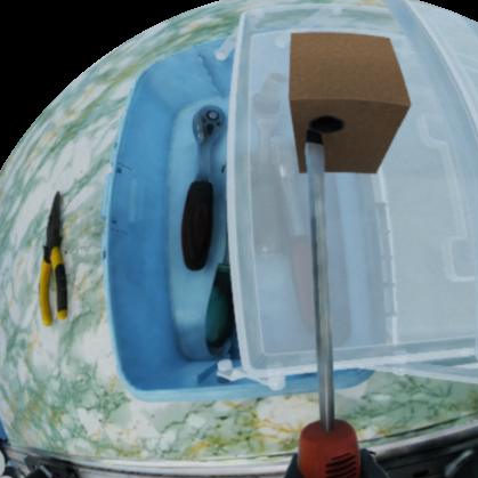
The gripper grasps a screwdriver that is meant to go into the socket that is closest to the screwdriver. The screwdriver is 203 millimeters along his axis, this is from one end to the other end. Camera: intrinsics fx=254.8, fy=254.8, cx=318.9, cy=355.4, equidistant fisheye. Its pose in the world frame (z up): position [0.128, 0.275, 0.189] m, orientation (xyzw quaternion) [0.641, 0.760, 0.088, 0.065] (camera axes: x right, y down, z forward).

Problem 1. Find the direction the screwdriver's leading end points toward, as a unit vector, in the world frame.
[-0.98, -0.21, 0.01]

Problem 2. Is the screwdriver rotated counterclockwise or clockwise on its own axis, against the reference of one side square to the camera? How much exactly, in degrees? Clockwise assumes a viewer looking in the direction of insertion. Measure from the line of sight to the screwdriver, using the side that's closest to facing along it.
Clockwise, 26 deg

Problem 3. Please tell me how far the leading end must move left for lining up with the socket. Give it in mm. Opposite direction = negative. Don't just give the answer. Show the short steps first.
Leading end at x=313, y=131, socket at x=326, y=125
Gap along the axis ≈ 2.7 mm
Pushed straight in, it lands at x=313, y=126
Its miss has a component of 13.6 px left
Scale that way ≈ 3.02 px/mm
Offset = 13.6 / 3.02 = 4.5 mm
So: -4.5

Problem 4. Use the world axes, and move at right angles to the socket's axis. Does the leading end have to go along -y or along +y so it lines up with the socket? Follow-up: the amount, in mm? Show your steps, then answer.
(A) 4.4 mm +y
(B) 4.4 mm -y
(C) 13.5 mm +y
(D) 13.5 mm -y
Move right ≈ 4.5 mm, along [-0.21, 0.98, 0.05]
Move farther from the camera ≈ -0.1 mm, along [-0.01, 0.05, -1.00]
y: 4.5 × 0.98 + -0.1 × 0.05 = 4.4 mm
So: A

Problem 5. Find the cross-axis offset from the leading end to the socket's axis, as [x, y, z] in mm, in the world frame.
[-0.9, 4.4, 0.3]
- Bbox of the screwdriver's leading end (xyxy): [305, 129, 321, 133]
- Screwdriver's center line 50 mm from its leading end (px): x=320, y=271
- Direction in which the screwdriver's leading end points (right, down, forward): [-0.04, -0.97, -0.23]
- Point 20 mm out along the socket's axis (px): x=329, y=171
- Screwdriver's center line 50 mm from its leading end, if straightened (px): x=319, y=271
